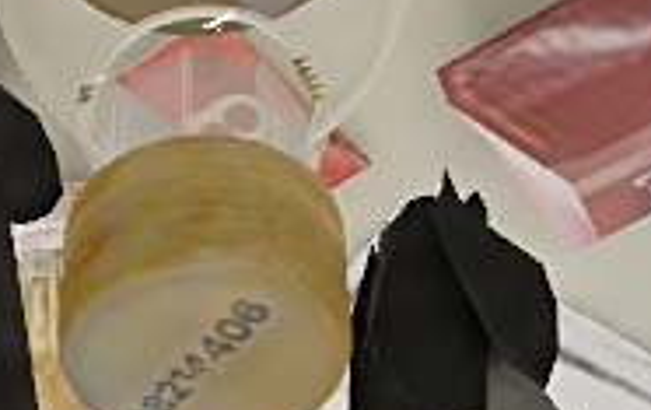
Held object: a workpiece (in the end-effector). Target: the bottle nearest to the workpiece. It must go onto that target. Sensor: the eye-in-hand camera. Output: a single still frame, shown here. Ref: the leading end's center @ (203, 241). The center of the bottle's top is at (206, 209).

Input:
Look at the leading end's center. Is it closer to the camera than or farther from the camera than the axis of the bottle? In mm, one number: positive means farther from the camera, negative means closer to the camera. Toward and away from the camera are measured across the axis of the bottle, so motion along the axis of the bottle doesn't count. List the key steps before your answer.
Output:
Leading end at (203, 241), bottle at (206, 209)
Gap along the axis ≈ 8.8 mm
Pushed straight on, it lands at (203, 186)
Its miss has a component of 23.4 px closer to the camera
Scale that way ≈ 7.01 px/mm
Offset = 23.4 / 7.01 = 3.3 mm
Answer: -3.3
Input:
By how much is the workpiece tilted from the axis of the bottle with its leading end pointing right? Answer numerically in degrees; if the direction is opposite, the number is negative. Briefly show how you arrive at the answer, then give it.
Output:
Leading end at (203, 241)
10 mm back along its center line: (203, 312)
If it were straight, that would be at (203, 310)
The difference has a component of 0.3 px right
At about 10.05 px/mm, that's 0.3 / 10.05 = 0.0 mm
Its back end leans asin(0.0 / 10) = 0° that way
Answer: 0
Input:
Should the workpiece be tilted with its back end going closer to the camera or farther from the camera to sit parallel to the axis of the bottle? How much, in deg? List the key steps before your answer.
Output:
If it were straight, the workpiece would be seen about 43° from end-on
It's seen about 44° from end-on
Its back end leans 44 - 43 = 1° farther from the camera, so its leading end points closer to the camera
Answer: 1° closer
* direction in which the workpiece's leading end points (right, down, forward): [0.03, -0.80, 0.60]
